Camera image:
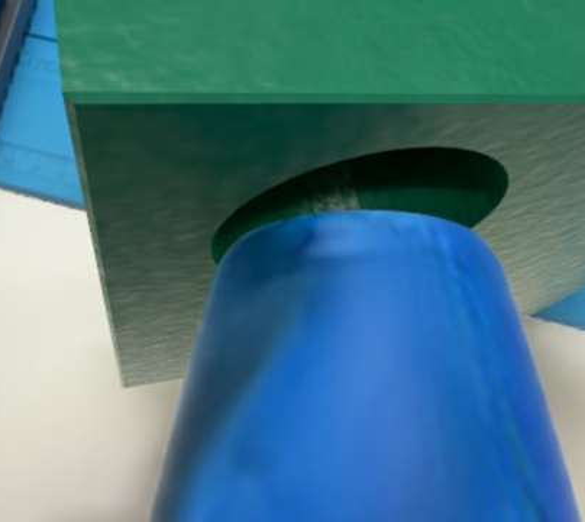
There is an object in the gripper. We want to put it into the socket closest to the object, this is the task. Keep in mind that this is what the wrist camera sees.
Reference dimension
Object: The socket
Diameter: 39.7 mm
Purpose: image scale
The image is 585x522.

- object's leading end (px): [357, 254]
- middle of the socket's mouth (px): [362, 228]
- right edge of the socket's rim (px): [507, 190]
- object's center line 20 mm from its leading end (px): [362, 446]
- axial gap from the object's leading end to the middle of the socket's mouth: 7 mm
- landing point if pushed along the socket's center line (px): [342, 194]
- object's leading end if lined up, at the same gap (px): [376, 280]
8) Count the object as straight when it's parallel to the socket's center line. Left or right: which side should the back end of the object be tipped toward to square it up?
Right
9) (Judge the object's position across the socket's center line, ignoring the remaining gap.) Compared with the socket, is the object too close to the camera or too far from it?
Too close
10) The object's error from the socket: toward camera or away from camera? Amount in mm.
Toward camera, 12 mm.
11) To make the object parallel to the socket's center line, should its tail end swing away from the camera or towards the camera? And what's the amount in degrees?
away, 2°
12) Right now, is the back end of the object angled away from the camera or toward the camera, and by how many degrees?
Toward the camera, 2 degrees
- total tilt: 12°
